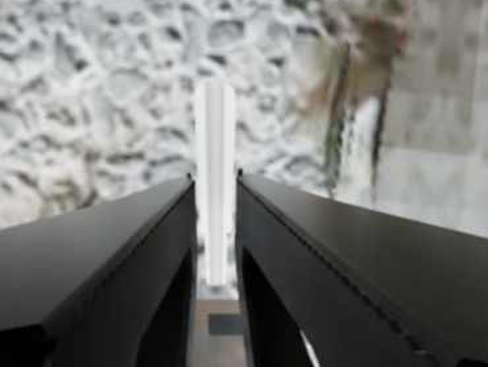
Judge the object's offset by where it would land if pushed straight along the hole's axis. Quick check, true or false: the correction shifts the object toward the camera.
True
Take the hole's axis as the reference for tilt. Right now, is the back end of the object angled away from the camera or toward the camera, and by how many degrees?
Toward the camera, 3 degrees
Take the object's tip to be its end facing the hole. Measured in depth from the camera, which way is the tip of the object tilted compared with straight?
Away from the camera
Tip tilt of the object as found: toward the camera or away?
As found, the tip is tilted 3° away from the camera.
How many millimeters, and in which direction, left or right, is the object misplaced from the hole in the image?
3.1 mm, left
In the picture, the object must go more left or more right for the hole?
More right
